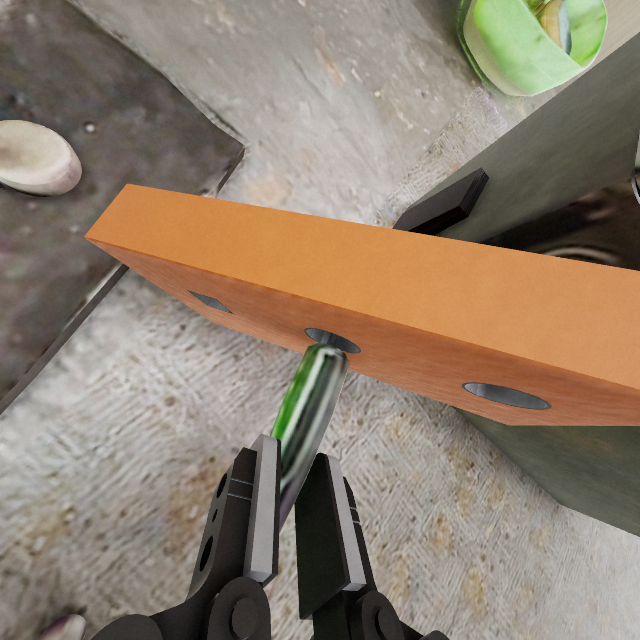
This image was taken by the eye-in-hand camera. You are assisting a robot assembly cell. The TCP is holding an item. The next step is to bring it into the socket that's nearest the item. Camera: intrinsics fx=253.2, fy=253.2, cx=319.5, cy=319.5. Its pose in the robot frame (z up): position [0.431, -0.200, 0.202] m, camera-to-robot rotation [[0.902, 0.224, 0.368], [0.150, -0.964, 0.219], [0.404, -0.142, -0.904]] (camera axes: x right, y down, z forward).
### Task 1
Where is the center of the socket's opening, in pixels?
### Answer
(332, 341)
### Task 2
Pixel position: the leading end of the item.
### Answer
(331, 349)
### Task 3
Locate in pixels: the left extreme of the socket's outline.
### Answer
(306, 331)
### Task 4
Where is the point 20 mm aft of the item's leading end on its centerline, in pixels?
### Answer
(313, 393)
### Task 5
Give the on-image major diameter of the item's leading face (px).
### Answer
39
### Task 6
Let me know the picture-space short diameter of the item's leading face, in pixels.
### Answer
8
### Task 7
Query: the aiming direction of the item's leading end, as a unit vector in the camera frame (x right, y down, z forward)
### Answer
[0.38, -0.88, 0.29]
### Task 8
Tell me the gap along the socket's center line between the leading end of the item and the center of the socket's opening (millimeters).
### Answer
2.7
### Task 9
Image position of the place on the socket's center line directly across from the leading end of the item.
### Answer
(329, 347)
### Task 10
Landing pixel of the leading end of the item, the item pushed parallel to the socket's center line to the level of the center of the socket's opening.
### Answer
(333, 343)
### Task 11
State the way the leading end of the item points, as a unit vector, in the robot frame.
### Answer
[0.25, 0.97, 0.02]
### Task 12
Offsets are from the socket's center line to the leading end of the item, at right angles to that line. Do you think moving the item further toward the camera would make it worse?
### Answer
No
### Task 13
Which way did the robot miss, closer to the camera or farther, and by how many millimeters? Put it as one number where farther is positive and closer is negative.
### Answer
+3.0 mm
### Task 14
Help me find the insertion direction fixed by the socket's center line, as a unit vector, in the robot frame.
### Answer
[0.23, 0.97, 0.00]
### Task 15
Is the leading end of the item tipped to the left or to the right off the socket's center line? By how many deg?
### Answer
1 degree right
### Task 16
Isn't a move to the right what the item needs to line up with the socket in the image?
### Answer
No
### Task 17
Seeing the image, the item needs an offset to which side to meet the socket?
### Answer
The left
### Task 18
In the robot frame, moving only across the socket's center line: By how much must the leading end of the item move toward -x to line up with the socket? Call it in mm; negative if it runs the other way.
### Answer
1.9
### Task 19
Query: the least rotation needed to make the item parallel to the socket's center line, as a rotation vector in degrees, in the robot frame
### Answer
[-1, 0, 1]
